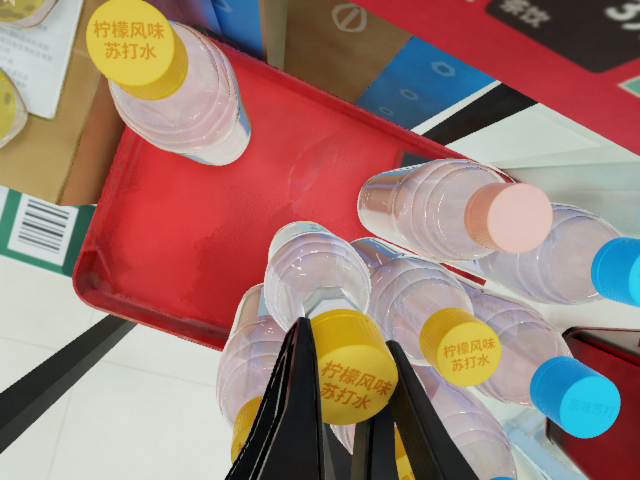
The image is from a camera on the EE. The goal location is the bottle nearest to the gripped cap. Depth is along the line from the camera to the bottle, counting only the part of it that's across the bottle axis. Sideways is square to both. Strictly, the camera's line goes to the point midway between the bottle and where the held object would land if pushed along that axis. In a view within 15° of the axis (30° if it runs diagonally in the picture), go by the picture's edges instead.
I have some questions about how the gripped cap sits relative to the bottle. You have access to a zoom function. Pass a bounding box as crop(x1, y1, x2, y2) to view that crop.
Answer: crop(250, 260, 440, 450)
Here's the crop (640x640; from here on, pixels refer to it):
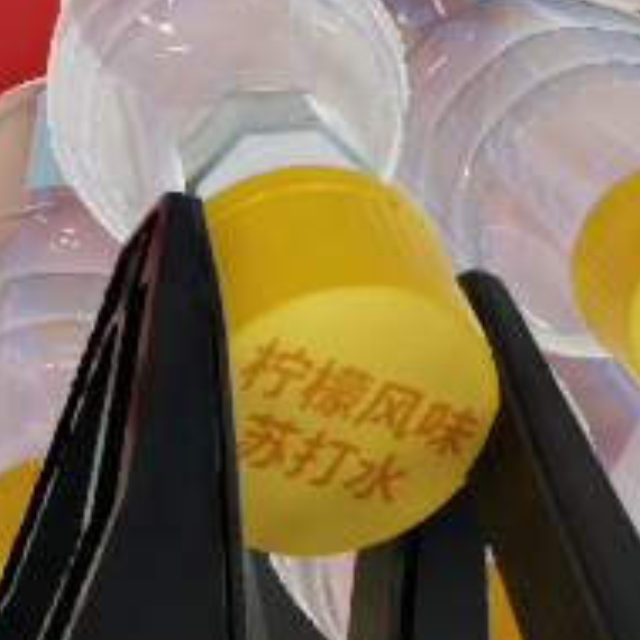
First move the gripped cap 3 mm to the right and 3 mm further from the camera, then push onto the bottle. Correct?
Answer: No. Tilt the gripped cap's back end 14 deg nearer to the camera, pivoting on its leading end. Then make that move, and guide it straight on.
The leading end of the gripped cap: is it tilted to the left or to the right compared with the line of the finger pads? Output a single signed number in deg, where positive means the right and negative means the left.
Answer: -1
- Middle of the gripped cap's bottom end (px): [293, 299]
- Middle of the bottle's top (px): [283, 217]
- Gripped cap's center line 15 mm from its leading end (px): [330, 401]
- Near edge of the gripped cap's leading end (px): [241, 178]
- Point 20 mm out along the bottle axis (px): [312, 281]
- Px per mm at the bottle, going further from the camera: 7.7
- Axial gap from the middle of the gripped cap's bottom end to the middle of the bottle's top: 28 mm
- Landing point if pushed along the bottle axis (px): [256, 205]
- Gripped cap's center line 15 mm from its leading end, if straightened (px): [320, 367]
